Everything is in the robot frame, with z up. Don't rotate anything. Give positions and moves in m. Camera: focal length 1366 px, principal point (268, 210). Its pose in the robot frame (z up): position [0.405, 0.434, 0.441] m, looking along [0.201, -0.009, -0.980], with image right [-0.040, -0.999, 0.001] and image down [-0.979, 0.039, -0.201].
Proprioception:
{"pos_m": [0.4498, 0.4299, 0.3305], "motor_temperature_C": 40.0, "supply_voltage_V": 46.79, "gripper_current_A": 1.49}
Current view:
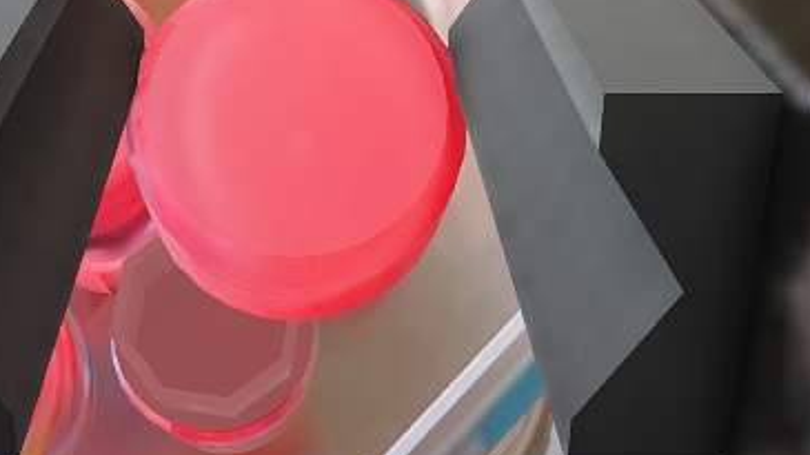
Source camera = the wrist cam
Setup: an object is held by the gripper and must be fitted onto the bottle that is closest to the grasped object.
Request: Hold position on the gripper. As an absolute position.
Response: [0.4498, 0.4299, 0.3305]
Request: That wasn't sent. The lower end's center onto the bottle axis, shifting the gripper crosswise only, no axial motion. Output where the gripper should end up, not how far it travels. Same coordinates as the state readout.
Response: [0.4411, 0.4403, 0.3305]
